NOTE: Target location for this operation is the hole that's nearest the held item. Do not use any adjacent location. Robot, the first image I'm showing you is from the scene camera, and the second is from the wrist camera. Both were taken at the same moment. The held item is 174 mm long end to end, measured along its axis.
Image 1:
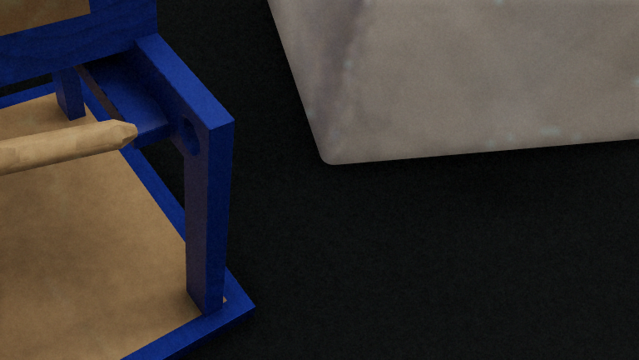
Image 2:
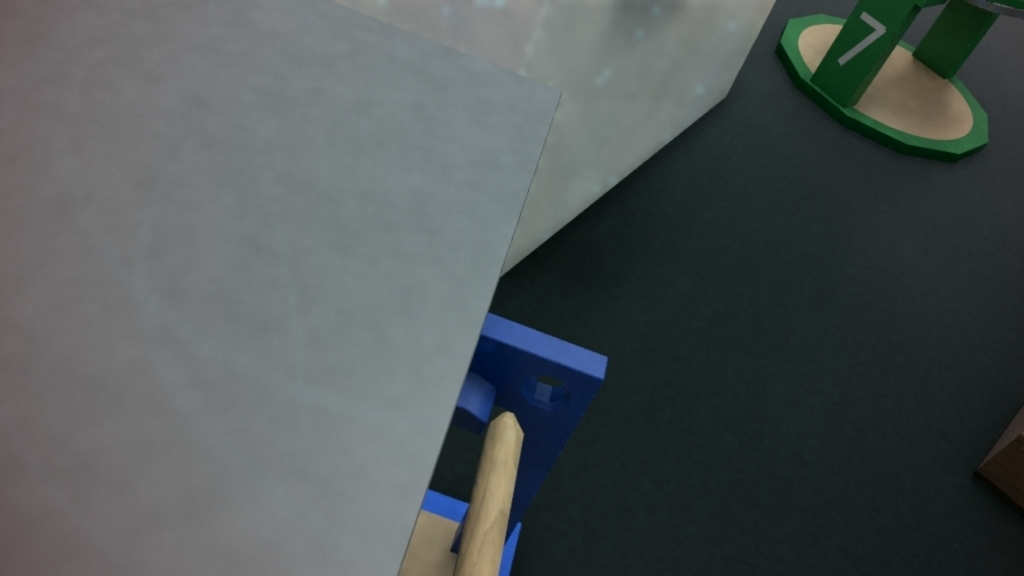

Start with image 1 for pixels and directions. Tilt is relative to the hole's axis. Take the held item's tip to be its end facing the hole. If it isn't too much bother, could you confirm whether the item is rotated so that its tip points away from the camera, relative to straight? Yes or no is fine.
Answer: Yes
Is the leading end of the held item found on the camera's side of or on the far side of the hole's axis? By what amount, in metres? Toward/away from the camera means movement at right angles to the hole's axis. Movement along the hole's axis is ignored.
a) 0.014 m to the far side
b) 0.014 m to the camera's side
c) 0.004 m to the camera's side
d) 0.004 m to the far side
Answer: d
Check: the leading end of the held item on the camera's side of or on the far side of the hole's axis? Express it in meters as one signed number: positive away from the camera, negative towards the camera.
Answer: +0.004
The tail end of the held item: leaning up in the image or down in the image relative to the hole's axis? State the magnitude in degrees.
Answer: 8° up
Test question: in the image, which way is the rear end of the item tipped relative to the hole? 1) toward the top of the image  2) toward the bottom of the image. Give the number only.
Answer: 1
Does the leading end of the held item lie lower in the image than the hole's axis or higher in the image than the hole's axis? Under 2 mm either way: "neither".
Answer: higher
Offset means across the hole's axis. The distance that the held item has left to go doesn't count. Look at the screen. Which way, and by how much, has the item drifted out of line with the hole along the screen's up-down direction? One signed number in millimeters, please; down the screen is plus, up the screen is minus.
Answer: -6 mm
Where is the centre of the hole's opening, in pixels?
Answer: (188, 135)
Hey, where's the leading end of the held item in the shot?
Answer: (135, 130)
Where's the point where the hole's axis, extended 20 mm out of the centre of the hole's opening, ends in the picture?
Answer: (121, 161)
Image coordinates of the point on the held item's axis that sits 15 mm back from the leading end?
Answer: (81, 141)
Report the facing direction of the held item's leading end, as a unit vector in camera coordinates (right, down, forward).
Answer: [0.73, -0.24, 0.64]
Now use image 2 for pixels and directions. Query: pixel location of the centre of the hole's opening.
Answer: (546, 392)
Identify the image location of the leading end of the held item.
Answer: (508, 417)
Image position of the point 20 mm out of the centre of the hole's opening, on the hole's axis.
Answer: (530, 457)
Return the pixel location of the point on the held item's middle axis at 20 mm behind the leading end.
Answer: (496, 476)
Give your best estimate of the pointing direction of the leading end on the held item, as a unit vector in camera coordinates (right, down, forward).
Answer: [0.13, -0.51, 0.85]
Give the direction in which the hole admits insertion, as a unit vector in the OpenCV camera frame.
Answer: [0.21, -0.66, 0.72]
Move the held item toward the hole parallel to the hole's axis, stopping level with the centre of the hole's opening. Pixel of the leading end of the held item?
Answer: (518, 378)
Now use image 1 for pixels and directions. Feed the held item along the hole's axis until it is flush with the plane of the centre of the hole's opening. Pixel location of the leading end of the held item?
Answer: (175, 115)
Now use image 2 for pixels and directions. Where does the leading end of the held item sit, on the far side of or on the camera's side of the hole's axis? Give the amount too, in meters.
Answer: 0.002 m to the camera's side
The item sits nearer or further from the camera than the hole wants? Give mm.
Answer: Nearer, 2 mm.
